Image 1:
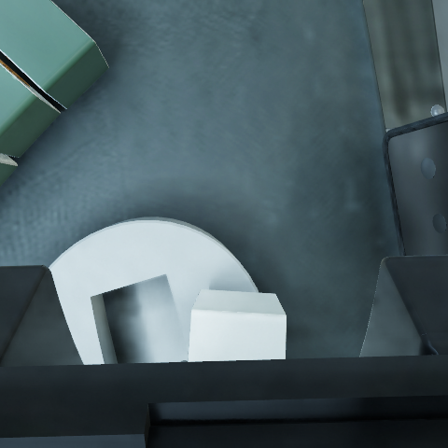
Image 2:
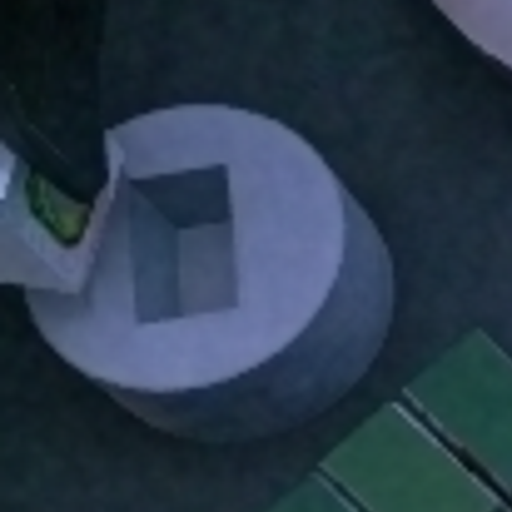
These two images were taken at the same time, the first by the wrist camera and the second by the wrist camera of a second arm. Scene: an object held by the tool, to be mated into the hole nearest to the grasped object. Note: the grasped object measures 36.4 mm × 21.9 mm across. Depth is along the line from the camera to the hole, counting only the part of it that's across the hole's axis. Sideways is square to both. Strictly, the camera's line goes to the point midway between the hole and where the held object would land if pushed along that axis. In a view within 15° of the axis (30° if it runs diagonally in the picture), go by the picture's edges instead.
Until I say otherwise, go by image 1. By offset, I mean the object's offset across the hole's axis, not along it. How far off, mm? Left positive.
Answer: -25.1 mm
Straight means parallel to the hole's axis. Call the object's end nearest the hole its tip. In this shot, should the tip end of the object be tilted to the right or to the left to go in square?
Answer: It should be tilted to the left.
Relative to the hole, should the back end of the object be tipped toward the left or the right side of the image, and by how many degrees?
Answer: Toward the right side, 5.3 degrees
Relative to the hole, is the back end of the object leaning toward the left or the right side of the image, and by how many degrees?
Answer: Toward the left side, 5.3 degrees
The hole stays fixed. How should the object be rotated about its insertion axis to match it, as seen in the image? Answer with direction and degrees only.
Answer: counterclockwise 19.0 degrees
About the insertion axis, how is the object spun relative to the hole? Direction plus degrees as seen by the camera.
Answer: CW 19.0°
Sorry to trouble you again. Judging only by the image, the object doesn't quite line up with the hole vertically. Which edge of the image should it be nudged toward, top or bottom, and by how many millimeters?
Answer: Top, 0.9 mm
